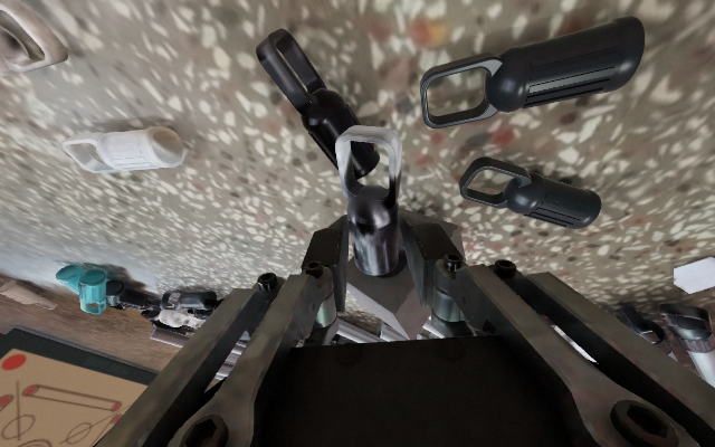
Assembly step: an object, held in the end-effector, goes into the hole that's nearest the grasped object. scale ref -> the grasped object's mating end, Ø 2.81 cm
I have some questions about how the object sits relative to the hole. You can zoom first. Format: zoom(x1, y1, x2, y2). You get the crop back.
zoom(200, 110, 480, 390)
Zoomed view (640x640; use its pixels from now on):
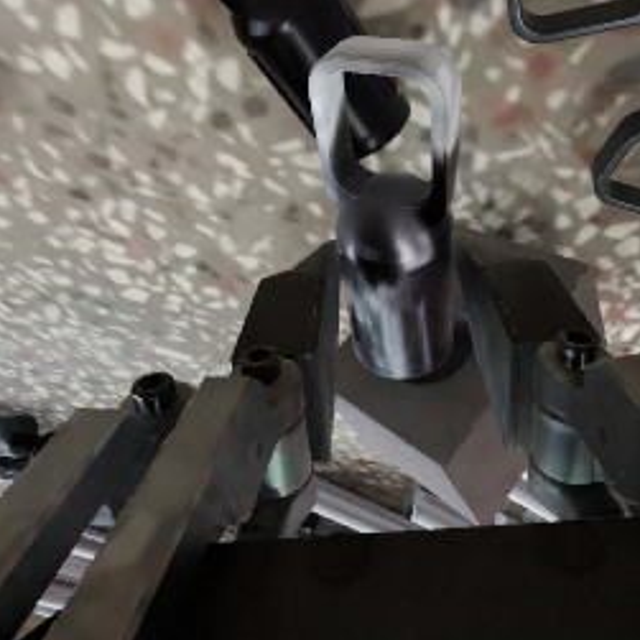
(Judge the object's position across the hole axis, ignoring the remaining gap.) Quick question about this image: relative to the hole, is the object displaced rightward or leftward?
It's displaced leftward.
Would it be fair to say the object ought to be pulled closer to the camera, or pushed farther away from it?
pushed
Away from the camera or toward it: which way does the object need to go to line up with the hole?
away
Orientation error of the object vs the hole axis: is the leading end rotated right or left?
left
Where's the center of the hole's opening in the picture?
(428, 342)
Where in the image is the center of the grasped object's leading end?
(402, 338)
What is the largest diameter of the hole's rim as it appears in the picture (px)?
96 px
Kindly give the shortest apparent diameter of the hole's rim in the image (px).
75 px
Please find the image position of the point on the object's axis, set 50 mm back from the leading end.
(392, 190)
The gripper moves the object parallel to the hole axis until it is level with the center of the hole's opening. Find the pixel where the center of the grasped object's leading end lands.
(418, 365)
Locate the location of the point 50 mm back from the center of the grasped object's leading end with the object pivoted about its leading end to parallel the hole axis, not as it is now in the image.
(325, 208)
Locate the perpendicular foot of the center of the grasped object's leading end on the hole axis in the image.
(413, 315)
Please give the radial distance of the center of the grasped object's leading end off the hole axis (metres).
0.0083 m
